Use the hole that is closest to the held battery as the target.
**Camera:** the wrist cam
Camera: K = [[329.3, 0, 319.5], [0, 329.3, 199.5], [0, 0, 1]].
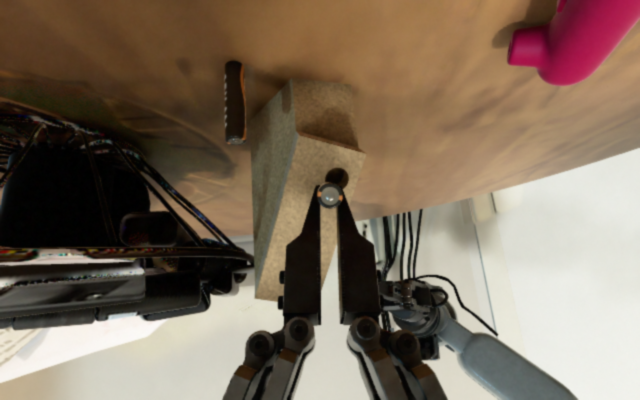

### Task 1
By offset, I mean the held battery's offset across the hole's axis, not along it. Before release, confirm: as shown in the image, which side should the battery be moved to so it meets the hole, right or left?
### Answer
Right

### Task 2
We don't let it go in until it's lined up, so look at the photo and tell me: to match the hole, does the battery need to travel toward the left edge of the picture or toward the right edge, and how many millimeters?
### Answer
Toward the right edge, 6.2 mm

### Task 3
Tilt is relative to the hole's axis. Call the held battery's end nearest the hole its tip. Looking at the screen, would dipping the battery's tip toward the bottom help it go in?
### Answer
No

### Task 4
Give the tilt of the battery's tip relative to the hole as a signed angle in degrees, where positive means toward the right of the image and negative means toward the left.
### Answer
+8.6°

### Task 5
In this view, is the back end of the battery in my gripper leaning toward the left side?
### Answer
Yes

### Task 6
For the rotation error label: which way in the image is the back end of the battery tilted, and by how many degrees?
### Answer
Left, 8.6°

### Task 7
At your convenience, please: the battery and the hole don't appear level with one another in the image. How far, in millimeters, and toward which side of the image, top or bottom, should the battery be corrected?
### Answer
Toward the top, 5.8 mm

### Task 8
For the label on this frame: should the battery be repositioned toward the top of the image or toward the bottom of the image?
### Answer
Top

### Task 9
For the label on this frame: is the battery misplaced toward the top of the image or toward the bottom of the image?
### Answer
Bottom
